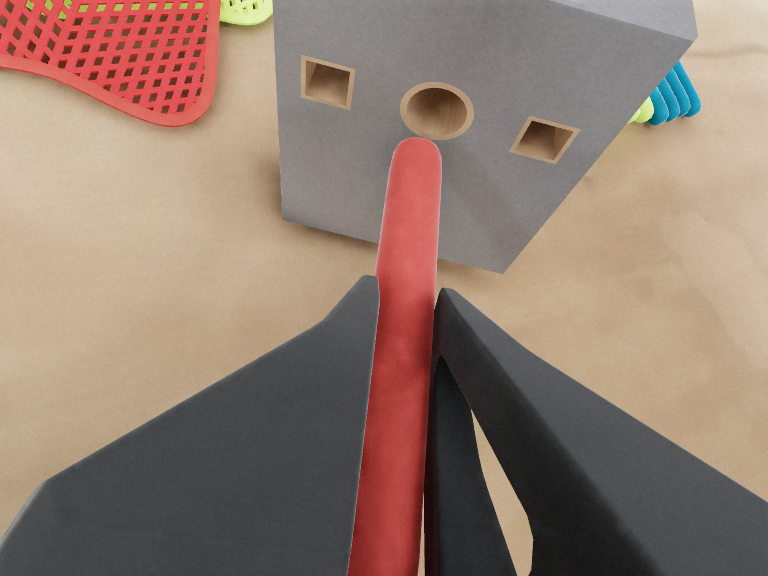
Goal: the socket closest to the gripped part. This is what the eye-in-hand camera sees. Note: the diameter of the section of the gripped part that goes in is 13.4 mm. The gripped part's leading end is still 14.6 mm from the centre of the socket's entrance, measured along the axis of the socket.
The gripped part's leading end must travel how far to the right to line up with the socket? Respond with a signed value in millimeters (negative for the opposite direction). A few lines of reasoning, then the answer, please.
Leading end at (417, 152), socket at (436, 112)
Gap along the axis ≈ 14.6 mm
Pushed straight in, it lands at (425, 111)
Its miss has a component of 10.7 px to the left
Scale that way ≈ 3.72 px/mm
Offset = 10.7 / 3.72 = 2.9 mm
Final answer: 2.9
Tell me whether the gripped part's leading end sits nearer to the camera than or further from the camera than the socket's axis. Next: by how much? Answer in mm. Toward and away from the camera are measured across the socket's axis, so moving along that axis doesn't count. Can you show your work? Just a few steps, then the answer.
Leading end at (417, 152), socket at (436, 112)
Gap along the axis ≈ 14.6 mm
Pushed straight in, it lands at (425, 111)
Its miss has a component of 0.9 px further from the camera
Scale that way ≈ 2.88 px/mm
Offset = 0.9 / 2.88 = 0.3 mm
Final answer: 0.3 mm further
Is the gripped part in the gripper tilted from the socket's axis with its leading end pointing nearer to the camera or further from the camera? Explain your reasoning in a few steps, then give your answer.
Leading end at (417, 152)
50 mm back along its center line: (400, 331)
If it were straight, that would be at (380, 330)
The difference has a component of 2.6 px nearer to the camera
At about 1.79 px/mm, that's 2.6 / 1.79 = 1.5 mm
Its tail end leans asin(1.5 / 50) = 2° that way, so its leading end points further from the camera
Final answer: further
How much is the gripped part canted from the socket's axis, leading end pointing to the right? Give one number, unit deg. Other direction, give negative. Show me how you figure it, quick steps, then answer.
Leading end at (417, 152)
50 mm back along its center line: (400, 331)
If it were straight, that would be at (380, 330)
The difference has a component of 19.0 px to the right
At about 4.77 px/mm, that's 19.0 / 4.77 = 4.0 mm
Its tail end leans asin(4.0 / 50) = 5° that way, so its leading end points to the left
Final answer: -5
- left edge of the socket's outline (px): (406, 107)
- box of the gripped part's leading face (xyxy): [394, 135, 440, 168]
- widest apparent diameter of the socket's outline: 61 px
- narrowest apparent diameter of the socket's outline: 47 px
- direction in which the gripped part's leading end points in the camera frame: [0.10, -0.87, 0.47]
